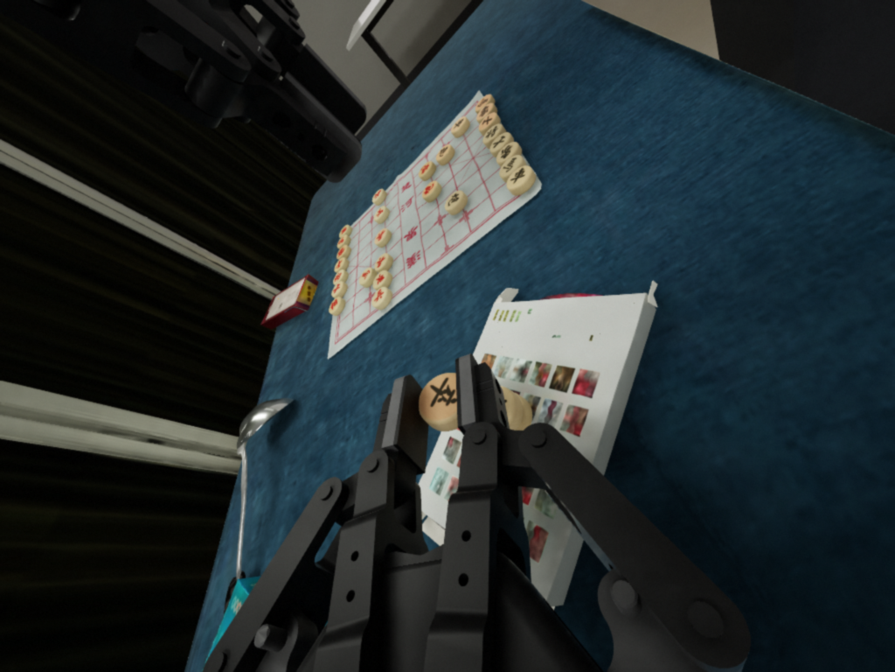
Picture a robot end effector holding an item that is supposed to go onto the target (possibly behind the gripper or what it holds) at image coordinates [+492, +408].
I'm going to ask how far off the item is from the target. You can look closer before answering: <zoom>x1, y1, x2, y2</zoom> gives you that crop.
<zoom>400, 350, 530, 480</zoom>
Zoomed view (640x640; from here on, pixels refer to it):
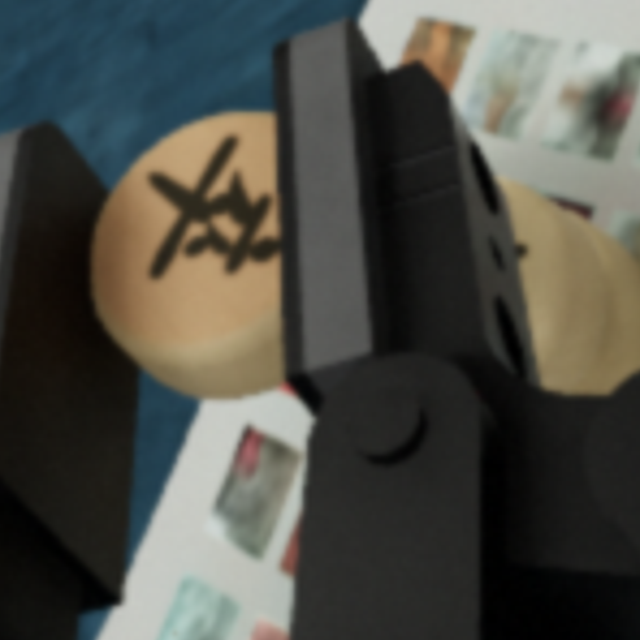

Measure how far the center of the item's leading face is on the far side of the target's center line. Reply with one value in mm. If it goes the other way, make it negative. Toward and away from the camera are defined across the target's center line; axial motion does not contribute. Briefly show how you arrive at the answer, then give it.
Leading end at (254, 277), target at (456, 286)
Gap along the axis ≈ 29.5 mm
Pushed straight on, it lands at (439, 362)
Its miss has a component of 15.5 px towards the camera
Scale that way ≈ 7.76 px/mm
Offset = 15.5 / 7.76 = 2.0 mm
Answer: -2.0

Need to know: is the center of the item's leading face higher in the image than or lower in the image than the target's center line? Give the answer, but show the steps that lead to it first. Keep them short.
Leading end at (254, 277), target at (456, 286)
Gap along the axis ≈ 29.5 mm
Pushed straight on, it lands at (439, 362)
Its miss has a component of 76.0 px down in the image
Scale that way ≈ 9.75 px/mm
Offset = 76.0 / 9.75 = 7.8 mm
Answer: lower

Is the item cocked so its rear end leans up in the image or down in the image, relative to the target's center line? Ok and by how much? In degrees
up, 16°

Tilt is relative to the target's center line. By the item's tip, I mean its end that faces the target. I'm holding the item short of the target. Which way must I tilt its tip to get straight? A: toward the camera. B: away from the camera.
A

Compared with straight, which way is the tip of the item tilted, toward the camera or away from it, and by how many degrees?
Away from the camera, 7°

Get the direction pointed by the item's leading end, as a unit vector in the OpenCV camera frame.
[0.43, 0.62, 0.66]

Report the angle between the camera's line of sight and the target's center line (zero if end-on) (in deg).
39°

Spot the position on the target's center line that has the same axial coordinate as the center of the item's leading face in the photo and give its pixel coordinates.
(277, 194)

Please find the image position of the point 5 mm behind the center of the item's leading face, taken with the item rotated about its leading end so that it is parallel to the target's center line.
(218, 261)
